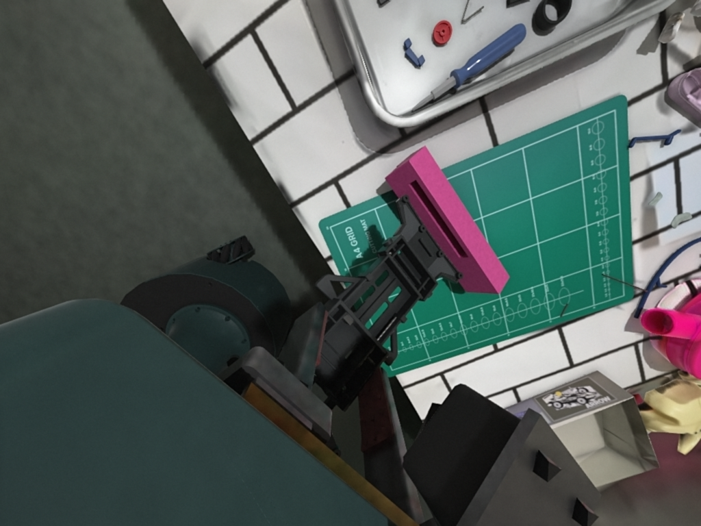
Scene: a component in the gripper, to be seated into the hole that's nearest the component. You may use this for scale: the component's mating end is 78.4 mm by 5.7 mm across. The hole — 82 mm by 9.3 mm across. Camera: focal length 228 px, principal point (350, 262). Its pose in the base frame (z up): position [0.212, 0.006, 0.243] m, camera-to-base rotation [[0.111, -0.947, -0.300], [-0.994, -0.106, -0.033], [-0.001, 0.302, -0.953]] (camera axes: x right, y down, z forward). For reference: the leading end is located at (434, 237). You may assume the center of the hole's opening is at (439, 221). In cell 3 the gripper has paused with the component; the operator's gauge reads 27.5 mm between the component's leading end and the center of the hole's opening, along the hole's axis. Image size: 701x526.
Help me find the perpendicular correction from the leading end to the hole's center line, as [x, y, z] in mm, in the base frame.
[-7.1, 4.0, -12.3]

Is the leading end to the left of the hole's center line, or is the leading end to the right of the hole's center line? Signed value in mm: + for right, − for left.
+4.6

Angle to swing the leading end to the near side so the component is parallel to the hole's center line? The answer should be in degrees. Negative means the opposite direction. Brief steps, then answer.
Leading end at (434, 237)
50 mm back along its center line: (393, 283)
If it were straight, that would be at (394, 284)
The difference has a component of 0.1 px to the far side
At about 0.61 px/mm, that's 0.1 / 0.61 = 0.2 mm
Its rear end leans asin(0.2 / 50) = 0° that way
Final answer: 0

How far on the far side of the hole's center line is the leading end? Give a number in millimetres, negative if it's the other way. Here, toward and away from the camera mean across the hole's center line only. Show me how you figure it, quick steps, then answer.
Leading end at (434, 237), hole at (439, 221)
Gap along the axis ≈ 27.5 mm
Pushed straight in, it lands at (452, 215)
Its miss has a component of 12.8 px to the near side
Scale that way ≈ 0.91 px/mm
Offset = 12.8 / 0.91 = 14.1 mm
Final answer: -14.1

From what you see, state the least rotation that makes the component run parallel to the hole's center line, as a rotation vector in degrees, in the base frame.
[1, 0, 1]

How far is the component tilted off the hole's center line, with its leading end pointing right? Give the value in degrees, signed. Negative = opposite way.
+1

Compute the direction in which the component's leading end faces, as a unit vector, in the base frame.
[0.59, -0.61, -0.53]

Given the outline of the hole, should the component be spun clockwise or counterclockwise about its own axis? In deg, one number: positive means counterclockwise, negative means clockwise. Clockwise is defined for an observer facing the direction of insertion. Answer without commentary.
-1
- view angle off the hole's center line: 48°
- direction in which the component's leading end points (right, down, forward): [0.67, -0.66, 0.35]
